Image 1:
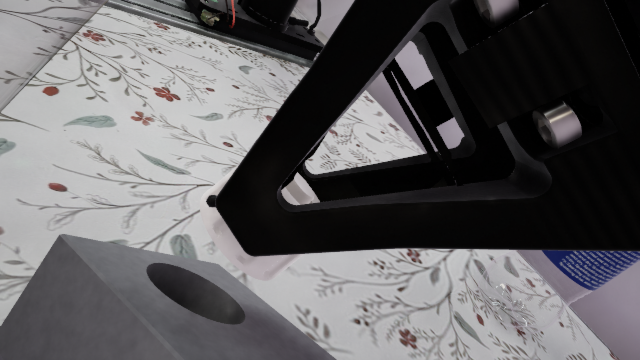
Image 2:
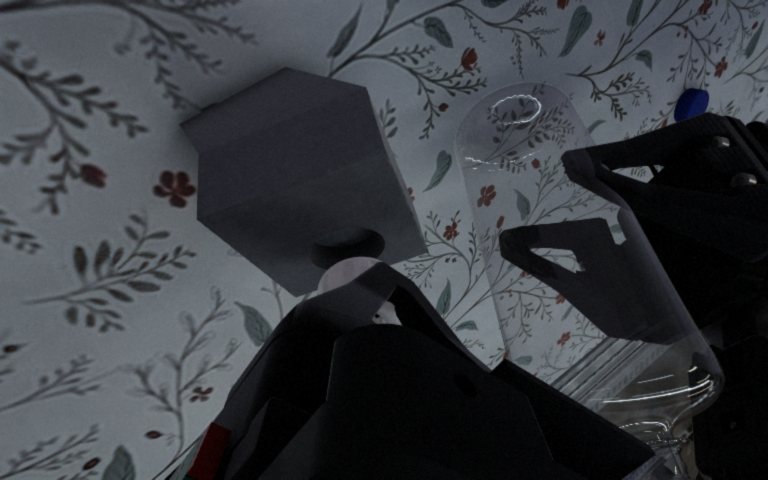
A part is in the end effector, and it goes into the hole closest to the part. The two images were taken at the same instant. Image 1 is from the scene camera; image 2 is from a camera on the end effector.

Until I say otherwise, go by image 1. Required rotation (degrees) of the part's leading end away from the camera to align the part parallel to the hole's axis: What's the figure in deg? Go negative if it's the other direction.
-19
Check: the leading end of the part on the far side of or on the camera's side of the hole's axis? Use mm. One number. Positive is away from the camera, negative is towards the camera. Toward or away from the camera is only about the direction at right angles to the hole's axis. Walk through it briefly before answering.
Image 1: leading end at x=241, y=234, hole at x=197, y=292
Image 2: leading end at x=358, y=290, hole at x=347, y=250
Let g be the gap along the axis, d the offset away from image 1's camera, and s the offset to the right in image 1
s ≈ 1.9 mm
In image 1 it looks 17.4 mm out along the axis: 0.95 g + 0.3 d = 17.4
In image 2 it looks 1.1 mm across the axis (right is positive): -0.65 d - 0.76 s = 1.1
Solving: g = 19.6 mm, d = -3.9 mm
Final answer: -3.9
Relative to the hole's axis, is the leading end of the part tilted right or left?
left
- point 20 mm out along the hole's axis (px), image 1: x=237, y=226
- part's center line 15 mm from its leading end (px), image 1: x=284, y=198
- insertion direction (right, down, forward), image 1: [-0.51, 0.86, -0.06]
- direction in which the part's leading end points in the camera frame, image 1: [-0.76, 0.62, 0.21]
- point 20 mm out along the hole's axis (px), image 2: x=357, y=298
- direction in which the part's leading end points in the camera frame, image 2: [-0.15, -0.52, 0.84]
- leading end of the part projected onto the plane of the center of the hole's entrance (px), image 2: x=349, y=244
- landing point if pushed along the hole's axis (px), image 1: x=201, y=299
